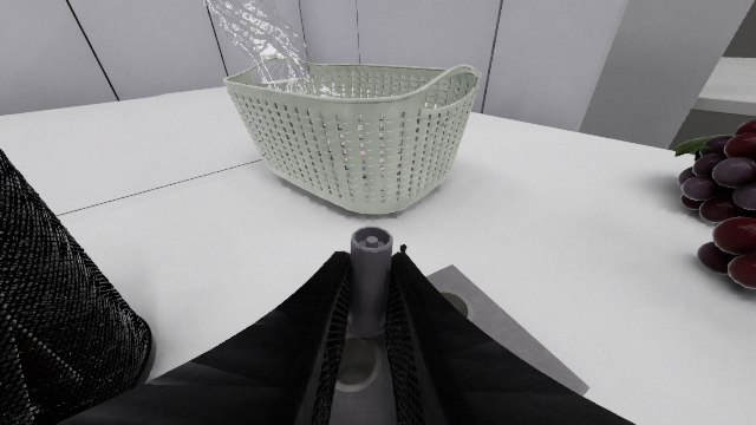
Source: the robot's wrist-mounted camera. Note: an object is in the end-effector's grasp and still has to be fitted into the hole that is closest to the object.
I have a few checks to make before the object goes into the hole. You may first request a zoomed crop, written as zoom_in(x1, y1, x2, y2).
zoom_in(250, 190, 460, 400)
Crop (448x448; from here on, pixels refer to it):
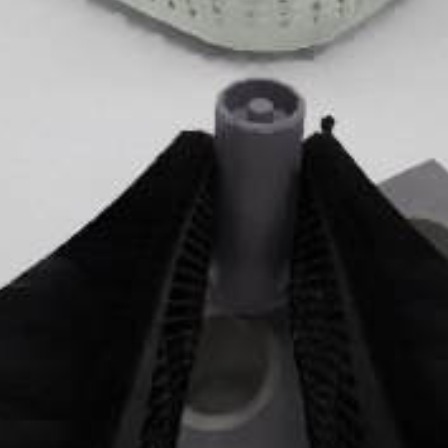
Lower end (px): [249, 276]
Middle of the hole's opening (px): [218, 361]
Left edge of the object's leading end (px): [204, 279]
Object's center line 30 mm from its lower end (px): [258, 137]
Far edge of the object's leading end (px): [244, 241]
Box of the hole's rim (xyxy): [167, 314, 269, 416]
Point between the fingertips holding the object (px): [254, 180]
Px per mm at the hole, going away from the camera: 6.0
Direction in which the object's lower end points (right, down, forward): [-0.06, 0.86, 0.50]
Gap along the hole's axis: 9.5 mm
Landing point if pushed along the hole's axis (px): [251, 308]
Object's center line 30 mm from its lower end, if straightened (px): [239, 144]

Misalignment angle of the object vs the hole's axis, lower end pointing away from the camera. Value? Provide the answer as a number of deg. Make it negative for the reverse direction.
-2.5

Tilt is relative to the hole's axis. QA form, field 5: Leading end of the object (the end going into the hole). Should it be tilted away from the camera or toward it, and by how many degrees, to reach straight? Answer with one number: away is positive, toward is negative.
2.5°

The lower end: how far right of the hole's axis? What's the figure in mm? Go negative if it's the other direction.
6.6

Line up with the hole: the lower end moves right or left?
Left

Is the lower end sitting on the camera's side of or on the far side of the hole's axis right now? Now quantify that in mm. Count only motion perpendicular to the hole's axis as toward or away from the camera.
Far side, 8.5 mm

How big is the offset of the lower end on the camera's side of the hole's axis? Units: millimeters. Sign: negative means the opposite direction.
-8.5

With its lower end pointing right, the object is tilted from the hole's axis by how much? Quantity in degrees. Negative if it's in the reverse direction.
-5.5

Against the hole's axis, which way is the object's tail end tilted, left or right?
Right
